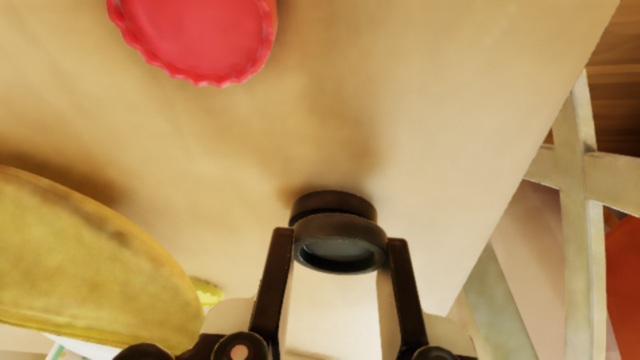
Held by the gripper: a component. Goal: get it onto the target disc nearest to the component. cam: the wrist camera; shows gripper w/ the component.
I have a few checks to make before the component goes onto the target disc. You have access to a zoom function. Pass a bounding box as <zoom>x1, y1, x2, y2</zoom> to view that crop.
<zoom>240, 130, 460, 350</zoom>
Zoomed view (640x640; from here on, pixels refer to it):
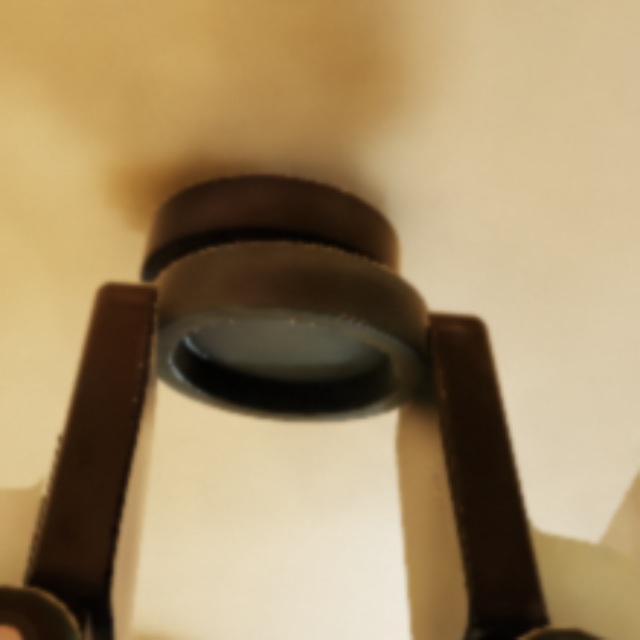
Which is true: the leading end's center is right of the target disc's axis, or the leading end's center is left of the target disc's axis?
Right
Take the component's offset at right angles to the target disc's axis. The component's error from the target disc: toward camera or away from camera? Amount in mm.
Toward camera, 6.3 mm.
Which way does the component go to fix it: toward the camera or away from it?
Away from the camera, 6.3 mm.
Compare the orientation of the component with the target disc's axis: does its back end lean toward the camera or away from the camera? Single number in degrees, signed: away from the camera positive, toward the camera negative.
1
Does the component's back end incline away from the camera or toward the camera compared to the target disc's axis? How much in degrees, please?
Away, 1°
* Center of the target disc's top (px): (268, 296)
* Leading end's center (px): (289, 309)
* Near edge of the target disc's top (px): (272, 227)
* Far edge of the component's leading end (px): (283, 365)
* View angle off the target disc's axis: 62°
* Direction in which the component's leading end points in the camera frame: [0.11, -0.82, 0.57]
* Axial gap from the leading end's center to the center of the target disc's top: 4.8 mm
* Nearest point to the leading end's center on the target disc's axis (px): (265, 332)
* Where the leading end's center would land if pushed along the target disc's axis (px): (291, 272)
